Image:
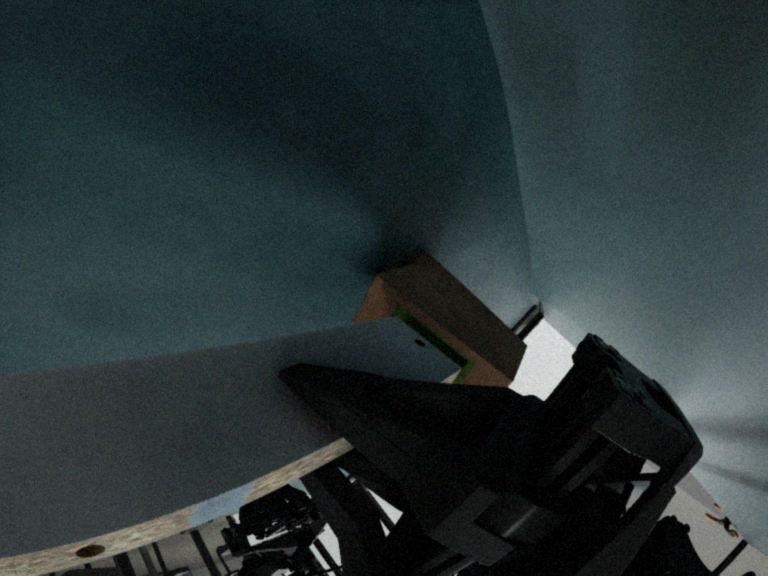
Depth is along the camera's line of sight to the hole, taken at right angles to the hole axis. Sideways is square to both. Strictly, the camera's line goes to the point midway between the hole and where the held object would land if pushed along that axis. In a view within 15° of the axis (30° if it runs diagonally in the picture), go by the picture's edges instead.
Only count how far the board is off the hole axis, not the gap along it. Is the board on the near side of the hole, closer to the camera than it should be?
Yes
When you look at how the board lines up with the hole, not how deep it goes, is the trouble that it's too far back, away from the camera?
No
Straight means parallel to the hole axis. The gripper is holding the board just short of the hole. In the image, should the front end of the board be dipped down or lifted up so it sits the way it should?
up
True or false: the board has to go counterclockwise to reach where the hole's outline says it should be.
False.
